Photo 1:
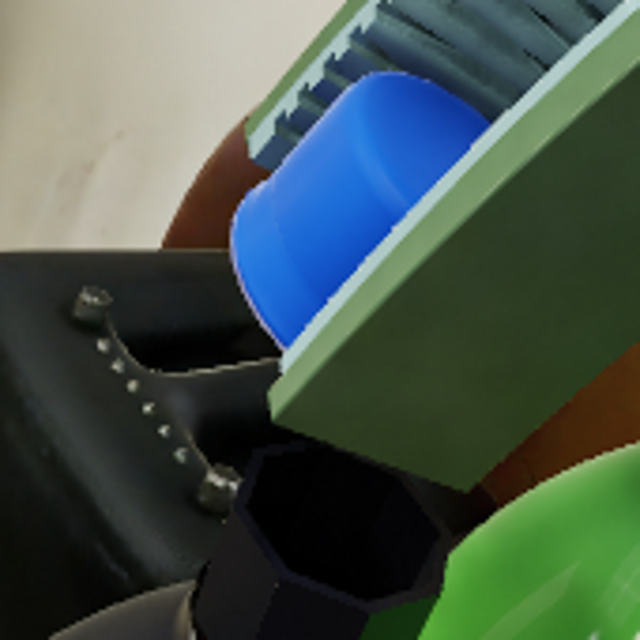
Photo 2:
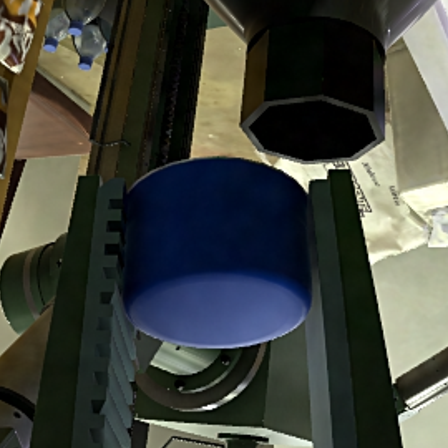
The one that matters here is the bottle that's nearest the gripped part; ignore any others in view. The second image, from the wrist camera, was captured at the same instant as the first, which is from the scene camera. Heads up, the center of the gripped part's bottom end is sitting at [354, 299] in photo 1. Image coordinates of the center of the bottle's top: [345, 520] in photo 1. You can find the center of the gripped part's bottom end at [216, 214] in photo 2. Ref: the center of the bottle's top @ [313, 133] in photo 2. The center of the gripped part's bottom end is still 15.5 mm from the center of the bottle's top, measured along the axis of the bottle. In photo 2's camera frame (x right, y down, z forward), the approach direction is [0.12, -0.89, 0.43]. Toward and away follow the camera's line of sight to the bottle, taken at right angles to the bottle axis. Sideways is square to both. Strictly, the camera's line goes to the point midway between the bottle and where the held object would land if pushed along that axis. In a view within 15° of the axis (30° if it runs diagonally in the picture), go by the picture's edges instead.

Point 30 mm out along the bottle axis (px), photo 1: [468, 277]
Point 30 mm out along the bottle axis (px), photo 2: [303, 303]
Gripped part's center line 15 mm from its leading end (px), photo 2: [216, 295]
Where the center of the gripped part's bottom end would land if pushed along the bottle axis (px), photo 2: [225, 132]
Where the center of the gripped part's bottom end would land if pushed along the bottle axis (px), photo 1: [299, 417]
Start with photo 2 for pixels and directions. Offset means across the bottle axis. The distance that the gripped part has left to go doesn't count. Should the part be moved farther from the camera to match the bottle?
No
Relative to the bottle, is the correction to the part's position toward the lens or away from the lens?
Toward the lens
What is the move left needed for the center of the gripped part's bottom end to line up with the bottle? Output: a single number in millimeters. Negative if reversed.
-15
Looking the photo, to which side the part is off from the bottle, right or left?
Left
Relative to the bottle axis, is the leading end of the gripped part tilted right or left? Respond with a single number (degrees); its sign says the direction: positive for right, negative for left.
-7
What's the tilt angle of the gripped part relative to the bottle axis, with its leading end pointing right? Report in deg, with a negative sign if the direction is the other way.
-7
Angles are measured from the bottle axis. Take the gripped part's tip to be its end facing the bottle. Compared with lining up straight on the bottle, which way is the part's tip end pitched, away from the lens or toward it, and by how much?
Away from the lens, 12°
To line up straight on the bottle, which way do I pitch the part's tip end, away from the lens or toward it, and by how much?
Toward the lens, 12°
